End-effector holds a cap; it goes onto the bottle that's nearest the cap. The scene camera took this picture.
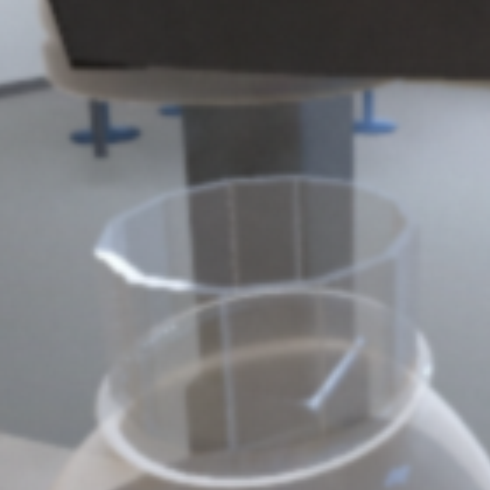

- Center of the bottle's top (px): [268, 222]
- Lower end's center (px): [245, 69]

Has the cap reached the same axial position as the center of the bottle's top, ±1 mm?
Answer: No
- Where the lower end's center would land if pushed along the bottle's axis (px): [252, 199]

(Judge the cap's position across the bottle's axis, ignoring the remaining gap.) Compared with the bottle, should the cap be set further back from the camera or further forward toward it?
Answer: Further forward

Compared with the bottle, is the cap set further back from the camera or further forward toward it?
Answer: Further back

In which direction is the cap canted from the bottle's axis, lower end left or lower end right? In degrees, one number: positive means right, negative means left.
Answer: 1

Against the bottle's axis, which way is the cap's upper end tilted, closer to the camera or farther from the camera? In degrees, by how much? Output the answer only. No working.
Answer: 0°
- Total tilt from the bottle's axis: 1°
